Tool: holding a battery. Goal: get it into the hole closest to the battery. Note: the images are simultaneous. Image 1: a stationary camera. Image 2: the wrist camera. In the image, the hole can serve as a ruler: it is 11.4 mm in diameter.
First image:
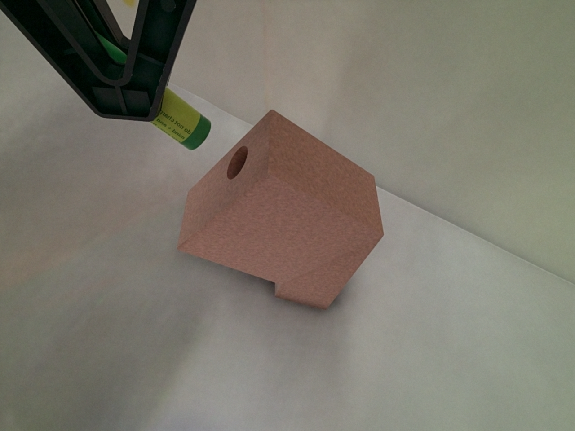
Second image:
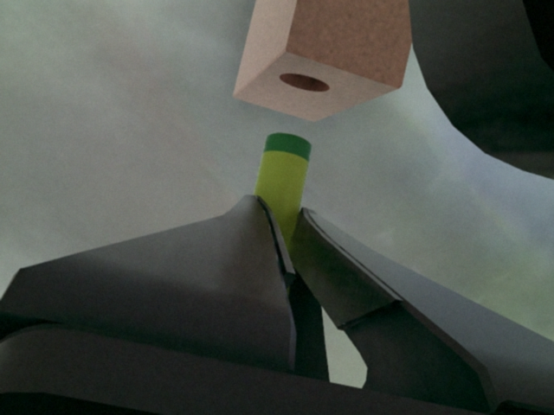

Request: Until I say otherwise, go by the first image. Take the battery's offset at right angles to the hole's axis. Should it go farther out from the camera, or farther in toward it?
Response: Farther out from the camera, 0.6 mm.
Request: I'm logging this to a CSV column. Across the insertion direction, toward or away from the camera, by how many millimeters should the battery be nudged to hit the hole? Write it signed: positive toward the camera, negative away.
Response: -0.6
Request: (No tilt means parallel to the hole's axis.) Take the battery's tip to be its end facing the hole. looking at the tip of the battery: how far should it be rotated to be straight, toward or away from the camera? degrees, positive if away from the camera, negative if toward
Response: -6°
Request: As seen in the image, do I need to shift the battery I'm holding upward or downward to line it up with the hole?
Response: downward
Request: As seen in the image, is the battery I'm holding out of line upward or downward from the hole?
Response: upward
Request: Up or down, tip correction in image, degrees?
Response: Up 8°
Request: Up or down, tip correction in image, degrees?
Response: Up 8°
